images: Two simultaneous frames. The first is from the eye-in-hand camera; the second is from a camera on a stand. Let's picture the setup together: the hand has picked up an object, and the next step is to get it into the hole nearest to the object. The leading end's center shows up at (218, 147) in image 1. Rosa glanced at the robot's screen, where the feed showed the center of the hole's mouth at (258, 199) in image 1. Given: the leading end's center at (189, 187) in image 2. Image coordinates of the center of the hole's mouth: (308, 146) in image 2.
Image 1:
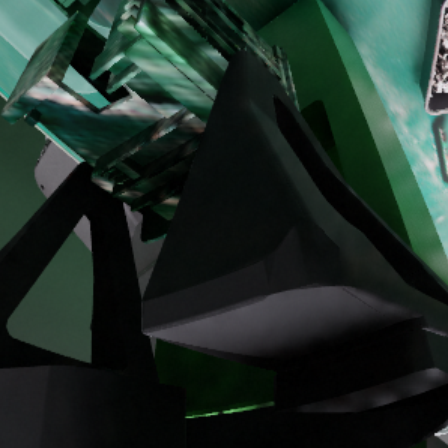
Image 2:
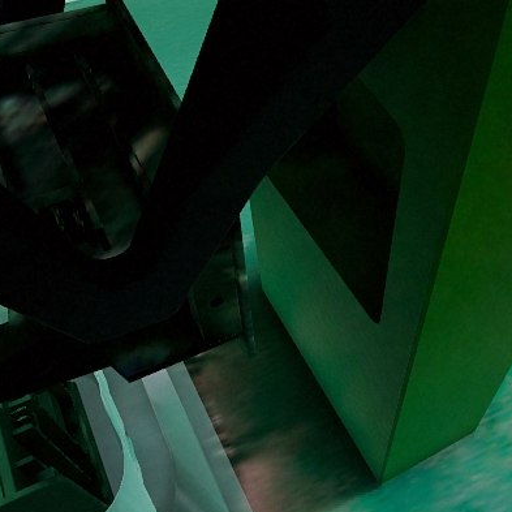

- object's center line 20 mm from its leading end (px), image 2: (88, 220)
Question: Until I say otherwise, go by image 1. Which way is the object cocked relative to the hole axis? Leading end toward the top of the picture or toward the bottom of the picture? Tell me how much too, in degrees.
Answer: up, 1 degree
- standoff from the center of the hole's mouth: 25.0 mm
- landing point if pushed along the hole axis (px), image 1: (267, 186)
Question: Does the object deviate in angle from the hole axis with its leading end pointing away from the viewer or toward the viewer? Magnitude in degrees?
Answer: away, 2 degrees
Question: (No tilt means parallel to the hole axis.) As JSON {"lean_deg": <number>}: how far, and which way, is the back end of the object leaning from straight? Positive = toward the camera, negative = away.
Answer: {"lean_deg": 2}
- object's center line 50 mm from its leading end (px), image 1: (96, 45)
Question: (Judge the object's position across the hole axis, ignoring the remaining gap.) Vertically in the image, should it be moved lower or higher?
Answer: Lower
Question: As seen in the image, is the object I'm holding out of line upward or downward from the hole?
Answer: upward
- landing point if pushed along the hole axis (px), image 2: (300, 147)
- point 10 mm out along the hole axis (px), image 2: (264, 162)
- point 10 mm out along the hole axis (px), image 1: (239, 184)
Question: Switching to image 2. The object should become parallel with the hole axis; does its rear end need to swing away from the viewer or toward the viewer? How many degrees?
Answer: away, 1 degree
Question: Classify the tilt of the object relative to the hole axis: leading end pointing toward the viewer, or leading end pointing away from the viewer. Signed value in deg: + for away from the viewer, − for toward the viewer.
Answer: 1
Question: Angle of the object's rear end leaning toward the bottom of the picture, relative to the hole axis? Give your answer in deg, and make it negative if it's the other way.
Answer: -2
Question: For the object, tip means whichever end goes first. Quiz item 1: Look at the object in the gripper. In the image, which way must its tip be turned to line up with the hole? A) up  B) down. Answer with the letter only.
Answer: A
